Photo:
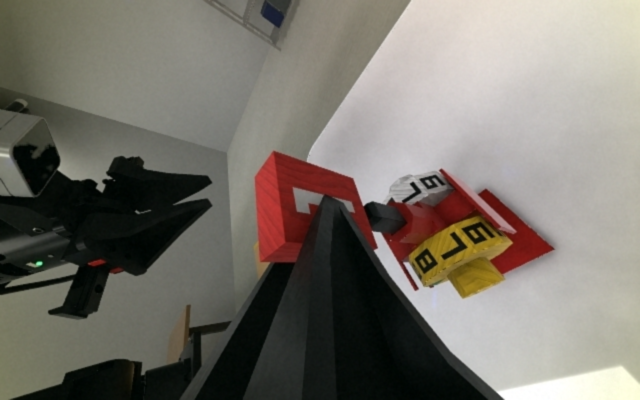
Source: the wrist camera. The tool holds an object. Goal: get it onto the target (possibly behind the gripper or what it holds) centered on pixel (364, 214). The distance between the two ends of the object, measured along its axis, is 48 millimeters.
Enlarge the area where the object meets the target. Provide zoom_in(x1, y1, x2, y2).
zoom_in(300, 170, 410, 280)
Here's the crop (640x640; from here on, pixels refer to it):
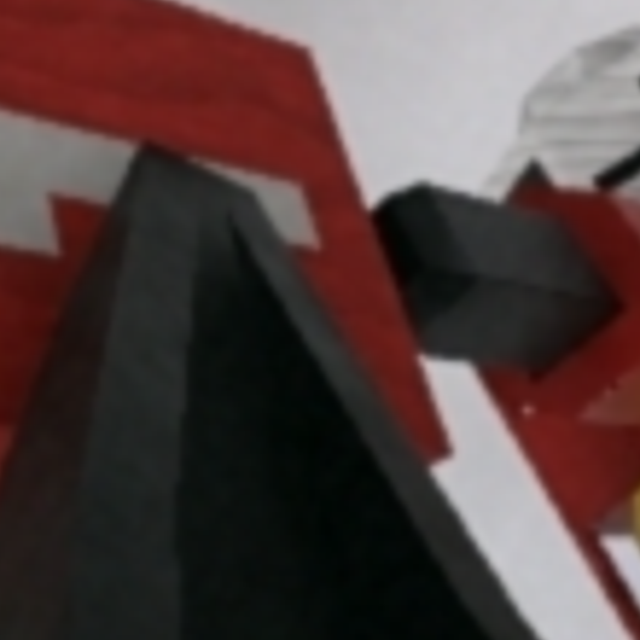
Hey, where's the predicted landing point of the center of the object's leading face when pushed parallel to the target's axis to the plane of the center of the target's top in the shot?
[354, 291]
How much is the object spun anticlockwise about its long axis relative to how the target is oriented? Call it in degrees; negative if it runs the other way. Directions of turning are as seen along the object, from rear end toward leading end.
-6
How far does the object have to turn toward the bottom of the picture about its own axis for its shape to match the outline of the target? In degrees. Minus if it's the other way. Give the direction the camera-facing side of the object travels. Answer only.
-6
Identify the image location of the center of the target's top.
[374, 259]
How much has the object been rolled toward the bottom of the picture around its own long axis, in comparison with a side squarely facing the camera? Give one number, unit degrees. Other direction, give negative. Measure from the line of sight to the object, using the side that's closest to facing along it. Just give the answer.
-35
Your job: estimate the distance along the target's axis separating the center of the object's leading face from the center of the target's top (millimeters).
7 mm
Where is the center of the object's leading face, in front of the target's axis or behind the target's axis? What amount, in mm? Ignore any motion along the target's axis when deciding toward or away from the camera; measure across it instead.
behind, 2 mm
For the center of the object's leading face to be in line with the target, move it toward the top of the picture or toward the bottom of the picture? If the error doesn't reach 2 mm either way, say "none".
up
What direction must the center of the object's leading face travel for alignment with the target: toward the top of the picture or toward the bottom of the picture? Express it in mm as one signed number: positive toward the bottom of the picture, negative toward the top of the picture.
-3
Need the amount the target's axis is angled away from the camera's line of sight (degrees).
41 degrees
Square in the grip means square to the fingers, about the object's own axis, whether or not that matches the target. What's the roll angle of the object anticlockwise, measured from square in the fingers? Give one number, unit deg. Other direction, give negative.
-1
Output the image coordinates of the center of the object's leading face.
[300, 282]
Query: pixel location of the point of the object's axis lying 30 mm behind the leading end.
[27, 233]
